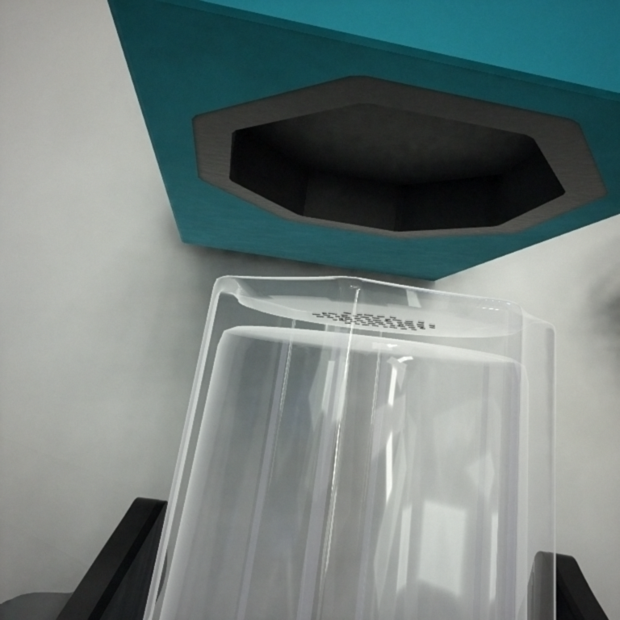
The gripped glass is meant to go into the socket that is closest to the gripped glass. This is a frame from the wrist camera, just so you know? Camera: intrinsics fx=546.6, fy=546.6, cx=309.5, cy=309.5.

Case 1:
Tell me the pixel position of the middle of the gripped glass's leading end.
[374, 306]
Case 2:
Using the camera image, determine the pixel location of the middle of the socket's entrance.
[385, 186]
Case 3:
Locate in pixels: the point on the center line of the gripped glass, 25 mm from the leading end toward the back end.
[360, 428]
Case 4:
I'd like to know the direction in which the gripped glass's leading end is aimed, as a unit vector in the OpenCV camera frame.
[0.12, -0.99, 0.10]
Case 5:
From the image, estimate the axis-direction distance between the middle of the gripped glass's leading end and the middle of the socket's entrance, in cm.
2.85
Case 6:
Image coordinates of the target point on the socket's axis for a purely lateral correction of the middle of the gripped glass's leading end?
[372, 310]
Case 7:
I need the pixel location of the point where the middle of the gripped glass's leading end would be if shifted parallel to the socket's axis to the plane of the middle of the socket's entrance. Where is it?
[388, 174]
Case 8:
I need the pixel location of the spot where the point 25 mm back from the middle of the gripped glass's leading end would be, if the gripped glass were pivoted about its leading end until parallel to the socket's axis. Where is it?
[361, 428]
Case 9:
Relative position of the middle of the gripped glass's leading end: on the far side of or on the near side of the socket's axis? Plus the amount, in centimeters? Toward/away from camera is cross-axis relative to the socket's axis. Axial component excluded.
0.72 cm to the near side
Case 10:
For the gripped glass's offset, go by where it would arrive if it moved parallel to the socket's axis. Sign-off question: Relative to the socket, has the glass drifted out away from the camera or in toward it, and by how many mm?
In toward the camera, 7.2 mm
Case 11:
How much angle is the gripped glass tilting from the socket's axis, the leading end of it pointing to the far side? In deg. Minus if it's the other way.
-1
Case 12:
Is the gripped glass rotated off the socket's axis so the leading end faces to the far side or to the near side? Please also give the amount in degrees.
1° to the near side
